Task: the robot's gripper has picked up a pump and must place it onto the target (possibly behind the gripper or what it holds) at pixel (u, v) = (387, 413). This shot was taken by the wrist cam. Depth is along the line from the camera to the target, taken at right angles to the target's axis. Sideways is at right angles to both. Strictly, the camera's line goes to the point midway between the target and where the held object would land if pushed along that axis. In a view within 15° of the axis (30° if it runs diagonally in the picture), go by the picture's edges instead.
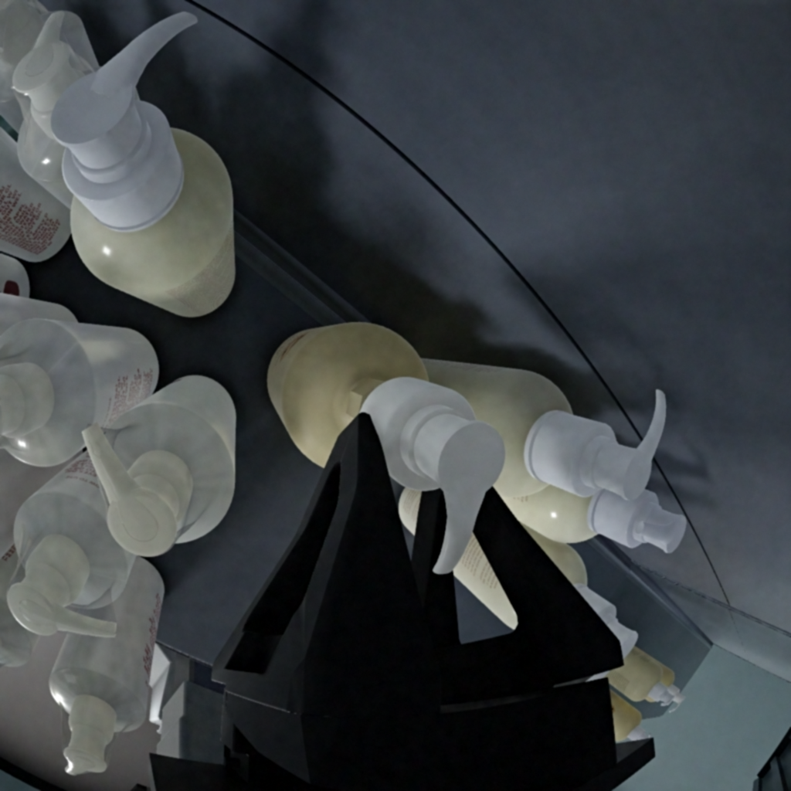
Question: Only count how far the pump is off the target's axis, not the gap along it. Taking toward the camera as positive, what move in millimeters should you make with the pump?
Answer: -6 mm
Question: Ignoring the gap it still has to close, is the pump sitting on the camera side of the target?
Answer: Yes
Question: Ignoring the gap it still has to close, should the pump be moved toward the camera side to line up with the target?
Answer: No
